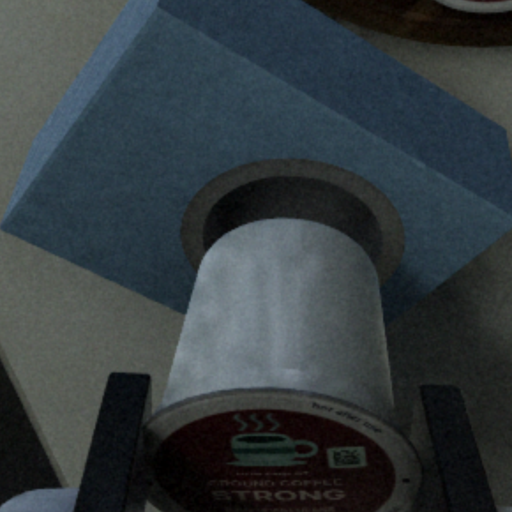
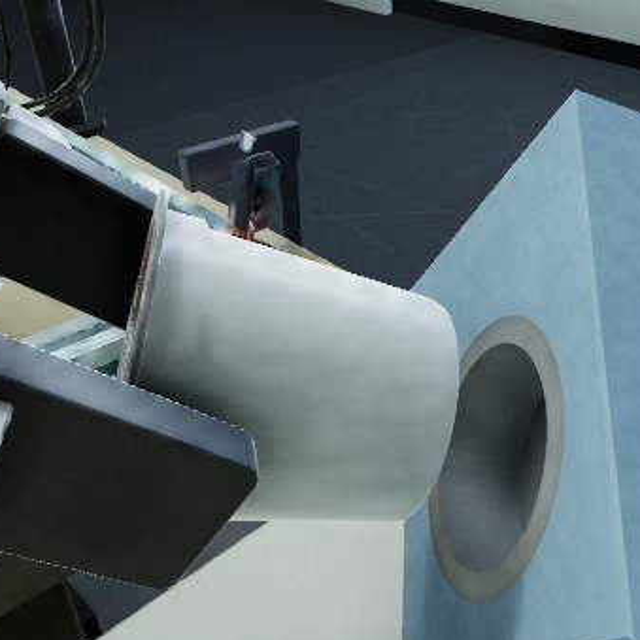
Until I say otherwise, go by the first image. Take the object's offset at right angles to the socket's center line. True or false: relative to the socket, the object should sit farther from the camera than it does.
True
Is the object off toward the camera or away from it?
toward
